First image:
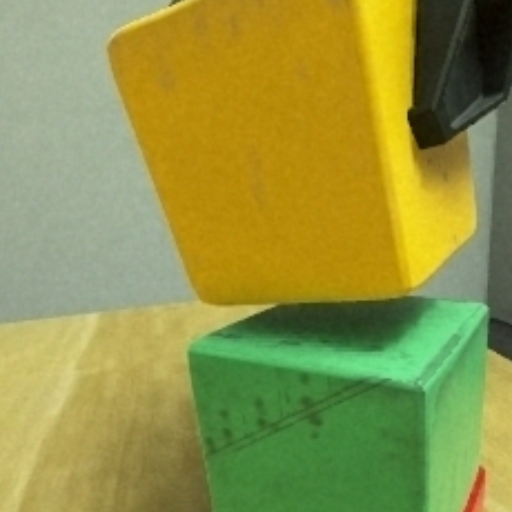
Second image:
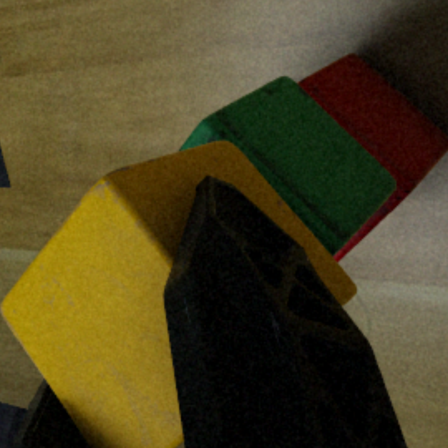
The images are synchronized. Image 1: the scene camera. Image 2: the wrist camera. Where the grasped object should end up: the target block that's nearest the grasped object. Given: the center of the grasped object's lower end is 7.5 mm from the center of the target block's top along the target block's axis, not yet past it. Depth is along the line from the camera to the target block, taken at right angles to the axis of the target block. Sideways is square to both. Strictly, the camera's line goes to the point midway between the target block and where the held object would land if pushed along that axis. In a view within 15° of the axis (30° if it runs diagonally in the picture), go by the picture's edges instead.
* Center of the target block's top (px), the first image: (355, 319)
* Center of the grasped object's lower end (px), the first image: (352, 267)
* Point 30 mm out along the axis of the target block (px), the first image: (347, 133)
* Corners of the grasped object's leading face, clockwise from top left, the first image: (195, 310), (319, 249), (480, 233), (412, 301)
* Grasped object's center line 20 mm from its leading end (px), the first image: (326, 155)
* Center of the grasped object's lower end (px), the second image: (235, 267)
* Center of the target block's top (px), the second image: (219, 238)
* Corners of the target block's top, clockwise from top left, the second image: (200, 116), (337, 254), (236, 349), (122, 225)
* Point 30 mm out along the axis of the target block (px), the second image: (136, 304)
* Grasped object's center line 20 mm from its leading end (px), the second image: (180, 298)
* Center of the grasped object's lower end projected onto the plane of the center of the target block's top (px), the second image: (252, 252)
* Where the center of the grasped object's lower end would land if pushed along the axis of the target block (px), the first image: (353, 305)
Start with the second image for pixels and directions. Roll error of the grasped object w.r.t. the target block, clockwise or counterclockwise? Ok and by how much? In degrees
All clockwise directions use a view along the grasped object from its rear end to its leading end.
1° clockwise
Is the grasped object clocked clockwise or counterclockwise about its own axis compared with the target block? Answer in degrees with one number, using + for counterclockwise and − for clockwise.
-1
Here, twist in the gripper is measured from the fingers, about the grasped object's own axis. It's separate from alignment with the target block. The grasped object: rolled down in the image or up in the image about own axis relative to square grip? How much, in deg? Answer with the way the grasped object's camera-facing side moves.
1° up
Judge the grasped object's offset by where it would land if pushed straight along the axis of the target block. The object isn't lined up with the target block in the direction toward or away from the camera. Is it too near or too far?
Too near
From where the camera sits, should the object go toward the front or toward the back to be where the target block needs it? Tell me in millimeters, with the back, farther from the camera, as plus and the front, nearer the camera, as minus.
+5 mm
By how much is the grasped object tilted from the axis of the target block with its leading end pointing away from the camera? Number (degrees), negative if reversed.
7
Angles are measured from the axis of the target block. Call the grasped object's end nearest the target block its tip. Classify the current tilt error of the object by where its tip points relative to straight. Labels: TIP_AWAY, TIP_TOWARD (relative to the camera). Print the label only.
TIP_AWAY
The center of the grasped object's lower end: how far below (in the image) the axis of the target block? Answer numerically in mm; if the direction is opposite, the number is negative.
7
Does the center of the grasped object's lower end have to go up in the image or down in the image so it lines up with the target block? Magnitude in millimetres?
7 mm up
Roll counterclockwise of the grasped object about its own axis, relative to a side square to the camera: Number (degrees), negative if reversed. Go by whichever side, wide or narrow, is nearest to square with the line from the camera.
12
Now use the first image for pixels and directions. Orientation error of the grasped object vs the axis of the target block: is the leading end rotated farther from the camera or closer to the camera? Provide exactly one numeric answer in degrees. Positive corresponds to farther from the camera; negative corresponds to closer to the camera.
2
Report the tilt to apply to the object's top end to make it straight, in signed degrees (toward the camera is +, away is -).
-2°
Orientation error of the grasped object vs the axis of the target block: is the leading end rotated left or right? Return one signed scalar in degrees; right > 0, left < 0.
10
